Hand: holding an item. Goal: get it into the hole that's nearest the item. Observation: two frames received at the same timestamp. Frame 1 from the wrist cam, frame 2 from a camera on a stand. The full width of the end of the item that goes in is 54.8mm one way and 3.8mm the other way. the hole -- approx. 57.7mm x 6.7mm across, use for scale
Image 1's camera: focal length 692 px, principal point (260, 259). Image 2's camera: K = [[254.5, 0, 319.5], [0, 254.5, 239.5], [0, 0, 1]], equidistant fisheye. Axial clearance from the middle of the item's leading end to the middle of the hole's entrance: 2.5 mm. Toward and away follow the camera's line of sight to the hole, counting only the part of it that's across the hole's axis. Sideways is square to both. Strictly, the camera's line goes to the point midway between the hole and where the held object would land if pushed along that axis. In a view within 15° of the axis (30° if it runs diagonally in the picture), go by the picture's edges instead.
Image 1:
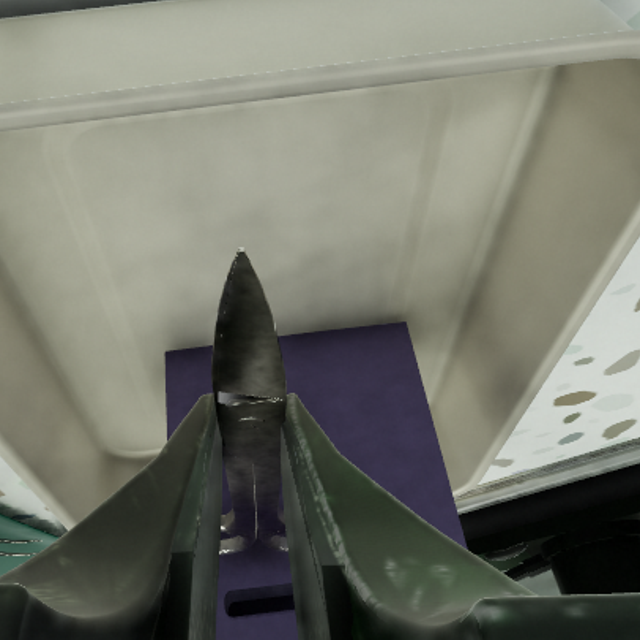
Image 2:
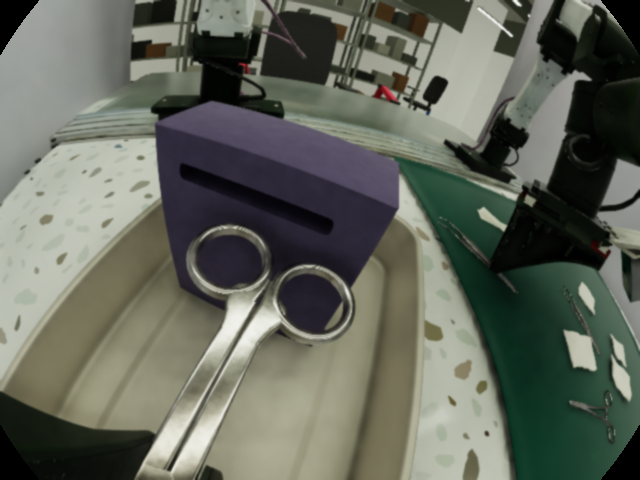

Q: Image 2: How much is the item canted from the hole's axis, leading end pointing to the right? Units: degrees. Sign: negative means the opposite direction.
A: 1

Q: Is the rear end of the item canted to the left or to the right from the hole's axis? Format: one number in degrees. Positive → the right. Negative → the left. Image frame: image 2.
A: -1

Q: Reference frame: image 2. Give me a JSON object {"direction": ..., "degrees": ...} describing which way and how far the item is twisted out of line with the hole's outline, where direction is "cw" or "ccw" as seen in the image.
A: {"direction": "cw", "degrees": 5}

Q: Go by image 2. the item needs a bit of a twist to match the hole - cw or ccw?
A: ccw

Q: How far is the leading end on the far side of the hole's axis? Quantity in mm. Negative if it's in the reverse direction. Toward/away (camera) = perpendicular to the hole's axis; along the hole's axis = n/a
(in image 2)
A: 6.2

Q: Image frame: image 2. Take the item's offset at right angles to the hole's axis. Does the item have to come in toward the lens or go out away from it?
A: in
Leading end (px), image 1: (258, 549)
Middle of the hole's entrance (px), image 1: (327, 591)
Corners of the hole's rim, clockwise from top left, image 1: (223, 591), (427, 566), (433, 592), (225, 618)
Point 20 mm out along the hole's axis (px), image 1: (331, 575)
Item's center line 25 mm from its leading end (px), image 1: (256, 523)
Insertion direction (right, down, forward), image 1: [0.04, 0.59, 0.80]
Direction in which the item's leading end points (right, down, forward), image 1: [0.01, 0.60, 0.80]
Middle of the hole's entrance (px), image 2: (247, 195)
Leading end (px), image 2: (289, 249)
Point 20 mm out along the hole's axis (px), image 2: (213, 233)
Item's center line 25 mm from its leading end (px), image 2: (255, 307)
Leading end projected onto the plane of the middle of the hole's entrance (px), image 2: (291, 244)
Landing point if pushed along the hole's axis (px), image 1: (258, 551)
